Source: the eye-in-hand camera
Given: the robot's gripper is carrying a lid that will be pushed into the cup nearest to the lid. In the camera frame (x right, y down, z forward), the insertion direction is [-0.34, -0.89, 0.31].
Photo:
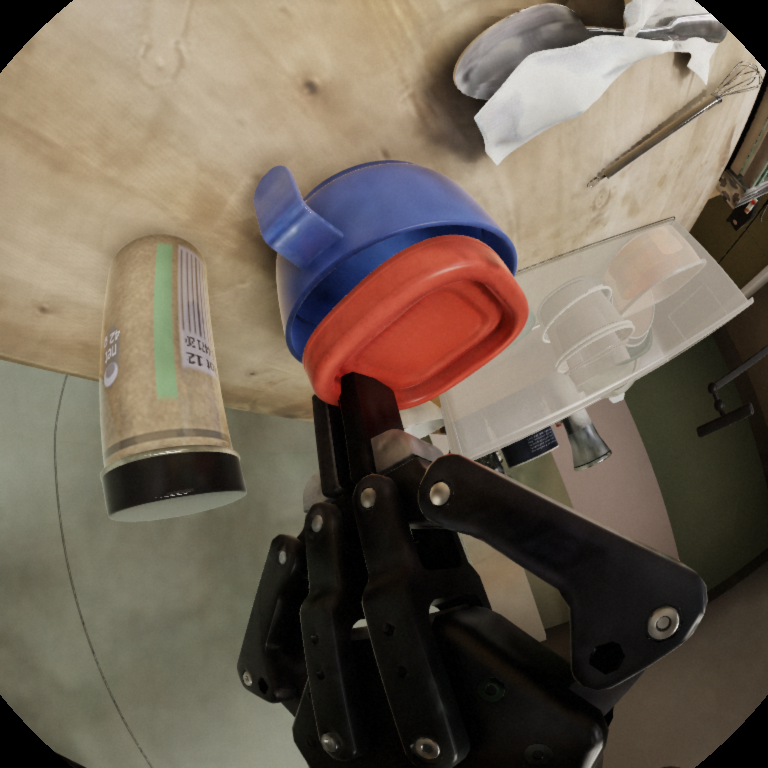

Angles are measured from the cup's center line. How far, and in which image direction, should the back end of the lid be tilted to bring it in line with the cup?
4° to the left
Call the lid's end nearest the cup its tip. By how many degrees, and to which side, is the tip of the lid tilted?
4° to the left
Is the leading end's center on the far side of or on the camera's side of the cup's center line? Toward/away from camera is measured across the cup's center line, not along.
Camera's side
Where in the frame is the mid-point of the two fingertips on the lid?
[352, 392]
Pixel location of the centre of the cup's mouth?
[409, 314]
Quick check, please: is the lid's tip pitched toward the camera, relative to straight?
No
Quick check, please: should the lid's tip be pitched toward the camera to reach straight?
Yes
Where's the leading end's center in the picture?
[418, 334]
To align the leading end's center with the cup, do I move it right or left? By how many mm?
0 mm
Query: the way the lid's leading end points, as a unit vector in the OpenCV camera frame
[-0.37, -0.83, 0.42]
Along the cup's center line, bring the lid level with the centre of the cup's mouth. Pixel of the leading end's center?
[391, 277]
